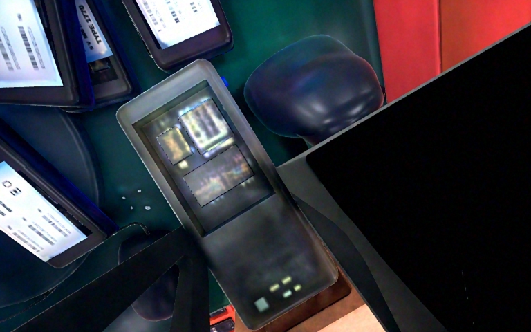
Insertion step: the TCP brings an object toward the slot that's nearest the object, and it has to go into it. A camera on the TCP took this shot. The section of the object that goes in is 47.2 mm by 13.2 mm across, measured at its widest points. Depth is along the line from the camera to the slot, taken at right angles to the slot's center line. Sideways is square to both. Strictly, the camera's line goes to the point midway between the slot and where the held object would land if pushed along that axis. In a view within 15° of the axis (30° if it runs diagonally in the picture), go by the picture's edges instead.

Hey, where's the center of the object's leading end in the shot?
(294, 298)
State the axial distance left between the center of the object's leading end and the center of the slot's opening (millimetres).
3.4
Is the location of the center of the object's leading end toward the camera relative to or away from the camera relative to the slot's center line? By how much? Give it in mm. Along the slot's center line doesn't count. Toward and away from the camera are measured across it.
0.1 mm toward
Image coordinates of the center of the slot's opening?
(298, 302)
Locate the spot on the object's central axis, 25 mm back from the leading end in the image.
(266, 251)
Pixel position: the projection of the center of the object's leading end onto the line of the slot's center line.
(294, 298)
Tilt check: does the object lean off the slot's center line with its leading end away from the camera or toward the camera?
toward
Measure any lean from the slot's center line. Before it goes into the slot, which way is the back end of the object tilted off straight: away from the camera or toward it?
The back end is tilted 17° away from the camera.
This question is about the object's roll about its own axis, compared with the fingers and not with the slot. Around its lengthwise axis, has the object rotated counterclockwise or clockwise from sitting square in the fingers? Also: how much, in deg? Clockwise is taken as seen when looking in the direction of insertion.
1 degree counterclockwise
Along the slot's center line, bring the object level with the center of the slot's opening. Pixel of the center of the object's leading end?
(298, 302)
